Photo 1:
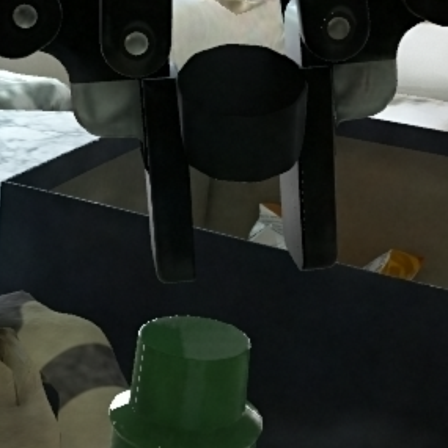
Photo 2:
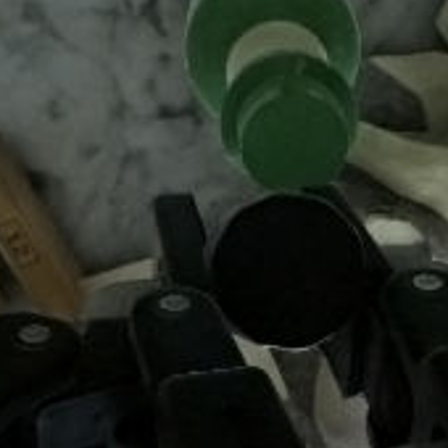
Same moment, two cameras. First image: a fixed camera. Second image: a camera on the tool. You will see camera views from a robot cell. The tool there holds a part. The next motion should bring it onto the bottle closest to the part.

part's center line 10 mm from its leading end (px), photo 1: (241, 99)
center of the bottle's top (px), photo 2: (294, 146)
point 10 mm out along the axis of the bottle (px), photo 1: (200, 284)
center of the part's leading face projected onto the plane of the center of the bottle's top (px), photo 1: (219, 318)
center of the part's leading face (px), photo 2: (270, 271)
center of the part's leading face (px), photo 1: (240, 144)
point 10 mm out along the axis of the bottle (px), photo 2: (298, 164)
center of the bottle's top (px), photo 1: (194, 337)
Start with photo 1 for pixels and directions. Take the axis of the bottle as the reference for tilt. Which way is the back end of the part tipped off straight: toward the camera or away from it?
The back end is tipped toward the camera.
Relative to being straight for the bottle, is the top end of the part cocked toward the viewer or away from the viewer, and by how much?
Toward the viewer, 25°
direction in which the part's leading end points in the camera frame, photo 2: [-0.02, 0.16, 0.99]
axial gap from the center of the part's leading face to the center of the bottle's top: 33.8 mm
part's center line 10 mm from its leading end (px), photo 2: (283, 272)
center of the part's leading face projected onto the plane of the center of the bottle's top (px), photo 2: (263, 193)
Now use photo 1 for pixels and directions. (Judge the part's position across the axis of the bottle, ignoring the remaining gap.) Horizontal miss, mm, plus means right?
4.1 mm
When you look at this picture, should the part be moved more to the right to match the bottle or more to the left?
left
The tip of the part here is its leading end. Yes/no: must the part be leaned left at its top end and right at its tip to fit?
no
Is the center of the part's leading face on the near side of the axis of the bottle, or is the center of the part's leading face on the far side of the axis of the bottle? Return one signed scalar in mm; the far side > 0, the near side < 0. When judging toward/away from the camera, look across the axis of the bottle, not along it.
10.0
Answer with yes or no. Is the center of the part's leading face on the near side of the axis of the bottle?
no
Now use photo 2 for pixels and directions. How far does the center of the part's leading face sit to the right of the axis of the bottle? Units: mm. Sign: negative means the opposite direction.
-7.1
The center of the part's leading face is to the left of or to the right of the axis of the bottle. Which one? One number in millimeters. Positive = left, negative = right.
7.1
